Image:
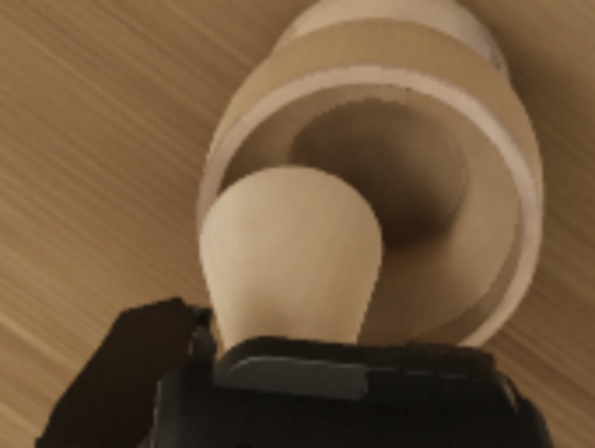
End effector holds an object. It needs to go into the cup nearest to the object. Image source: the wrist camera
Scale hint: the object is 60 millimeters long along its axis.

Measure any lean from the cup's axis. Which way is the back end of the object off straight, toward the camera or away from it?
Away from the camera, by 4°.
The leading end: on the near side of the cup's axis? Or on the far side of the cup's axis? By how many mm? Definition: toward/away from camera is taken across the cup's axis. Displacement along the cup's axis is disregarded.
far side, 3 mm
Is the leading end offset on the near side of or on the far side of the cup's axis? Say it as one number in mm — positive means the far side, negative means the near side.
3
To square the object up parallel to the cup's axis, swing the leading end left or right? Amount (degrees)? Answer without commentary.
right, 5°
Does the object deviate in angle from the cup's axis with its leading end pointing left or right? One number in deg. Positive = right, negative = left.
-5
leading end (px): (290, 248)
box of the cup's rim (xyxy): [214, 84, 522, 367]
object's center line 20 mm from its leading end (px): (289, 319)
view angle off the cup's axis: 22°
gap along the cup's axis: 4 mm
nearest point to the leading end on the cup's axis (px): (364, 240)
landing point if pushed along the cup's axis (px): (293, 238)
